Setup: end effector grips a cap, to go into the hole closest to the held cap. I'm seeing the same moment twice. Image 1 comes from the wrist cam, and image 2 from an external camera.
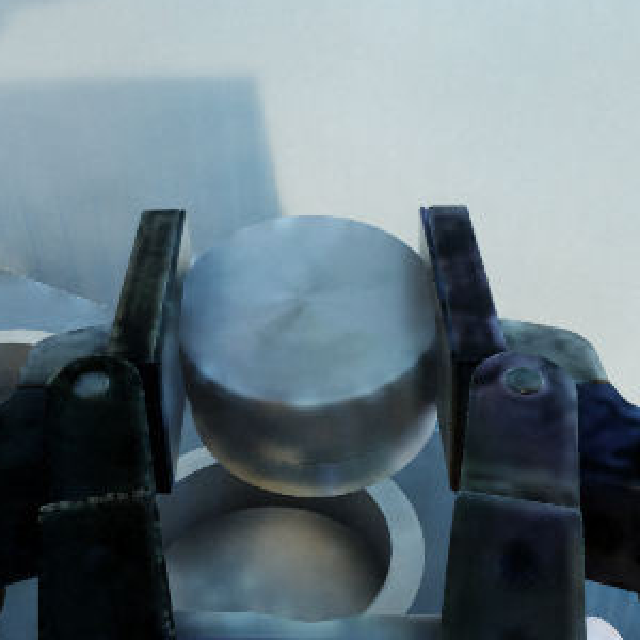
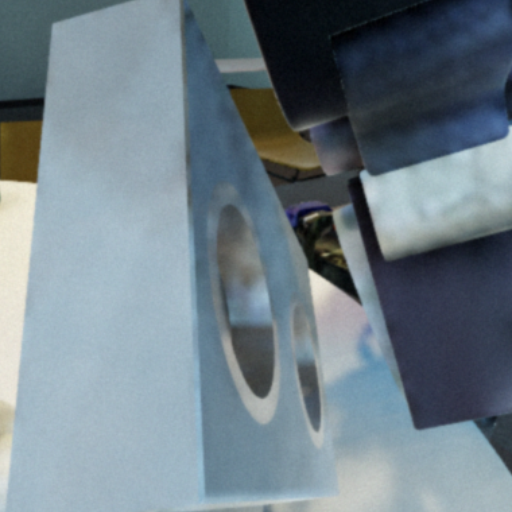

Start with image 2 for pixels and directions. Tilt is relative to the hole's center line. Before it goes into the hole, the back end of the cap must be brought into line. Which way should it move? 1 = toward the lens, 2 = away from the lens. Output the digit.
2
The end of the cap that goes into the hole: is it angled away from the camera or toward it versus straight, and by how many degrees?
Away from the camera, 3°
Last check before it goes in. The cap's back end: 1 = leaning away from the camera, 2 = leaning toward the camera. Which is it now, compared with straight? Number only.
2
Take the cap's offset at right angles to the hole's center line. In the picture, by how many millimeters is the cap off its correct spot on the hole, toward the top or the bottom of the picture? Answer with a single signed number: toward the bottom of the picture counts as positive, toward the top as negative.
+6 mm
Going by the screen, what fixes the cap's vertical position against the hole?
Bring it higher
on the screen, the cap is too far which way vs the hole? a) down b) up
a
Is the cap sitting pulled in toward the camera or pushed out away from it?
Pulled in toward the camera, 9 mm.
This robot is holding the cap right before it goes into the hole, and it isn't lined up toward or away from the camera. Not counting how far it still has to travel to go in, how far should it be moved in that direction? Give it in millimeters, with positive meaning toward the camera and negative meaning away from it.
-9 mm
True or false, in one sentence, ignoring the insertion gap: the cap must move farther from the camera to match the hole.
True, it must move farther from the camera.
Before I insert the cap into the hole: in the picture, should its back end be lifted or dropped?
Dropped
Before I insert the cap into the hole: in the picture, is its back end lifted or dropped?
Lifted
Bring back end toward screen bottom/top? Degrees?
Toward screen bottom, 11°
